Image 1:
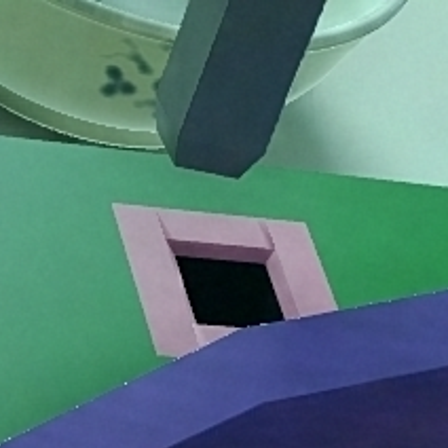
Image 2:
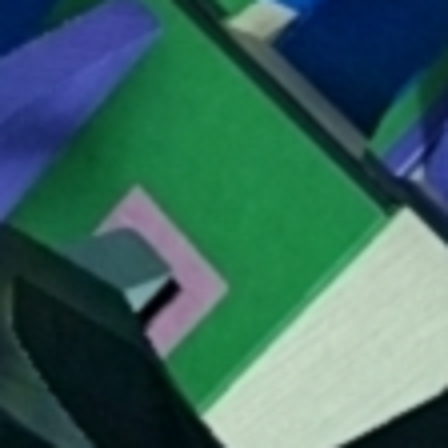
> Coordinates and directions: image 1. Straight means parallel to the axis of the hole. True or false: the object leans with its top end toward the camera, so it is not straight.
False

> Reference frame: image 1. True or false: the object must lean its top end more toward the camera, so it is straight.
True

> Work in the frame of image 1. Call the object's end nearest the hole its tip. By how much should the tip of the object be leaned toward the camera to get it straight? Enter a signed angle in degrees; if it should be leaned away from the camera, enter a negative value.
-12°

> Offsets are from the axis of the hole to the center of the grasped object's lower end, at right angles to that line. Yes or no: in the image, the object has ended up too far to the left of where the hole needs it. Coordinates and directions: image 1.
Yes

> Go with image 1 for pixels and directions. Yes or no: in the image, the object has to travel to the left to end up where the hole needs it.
No

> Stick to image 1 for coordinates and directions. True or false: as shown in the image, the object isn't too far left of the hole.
False
